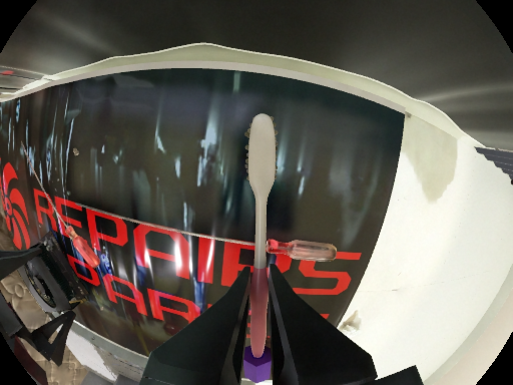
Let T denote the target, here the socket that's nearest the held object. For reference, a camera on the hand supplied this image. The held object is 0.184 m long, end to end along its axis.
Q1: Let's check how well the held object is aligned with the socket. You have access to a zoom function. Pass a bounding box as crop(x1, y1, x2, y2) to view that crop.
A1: crop(200, 275, 310, 385)
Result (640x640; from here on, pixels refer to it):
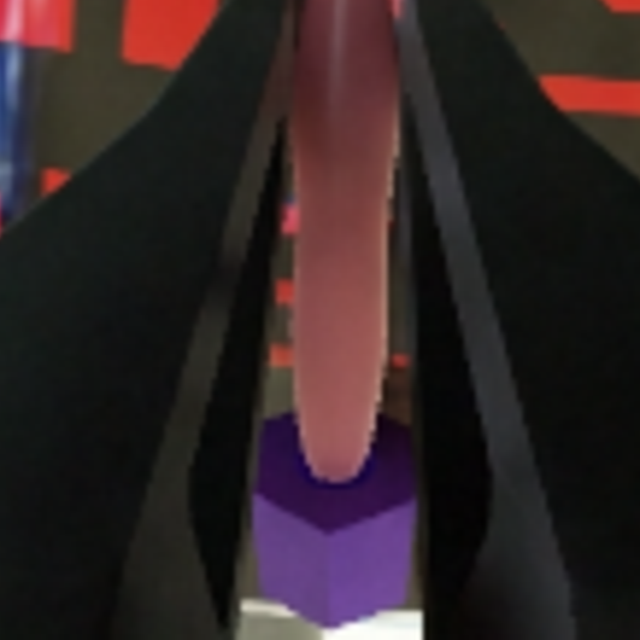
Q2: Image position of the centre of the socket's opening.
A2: (335, 461)
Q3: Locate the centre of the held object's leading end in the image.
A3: (334, 475)
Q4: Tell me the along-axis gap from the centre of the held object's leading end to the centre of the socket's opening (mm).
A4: 1.3
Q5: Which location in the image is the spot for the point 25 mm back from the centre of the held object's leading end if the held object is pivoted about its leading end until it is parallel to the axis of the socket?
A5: (334, 392)
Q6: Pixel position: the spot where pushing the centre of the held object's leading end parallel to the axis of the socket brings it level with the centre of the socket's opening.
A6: (334, 479)
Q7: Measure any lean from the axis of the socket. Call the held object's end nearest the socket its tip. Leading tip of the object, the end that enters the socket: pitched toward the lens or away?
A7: Away
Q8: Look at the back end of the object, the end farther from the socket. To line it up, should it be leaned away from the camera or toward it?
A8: Away
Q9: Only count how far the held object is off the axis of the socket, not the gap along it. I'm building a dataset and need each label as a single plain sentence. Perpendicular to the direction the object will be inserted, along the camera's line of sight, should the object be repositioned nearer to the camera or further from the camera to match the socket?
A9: It should be repositioned further from the camera.
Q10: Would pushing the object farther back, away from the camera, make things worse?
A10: No
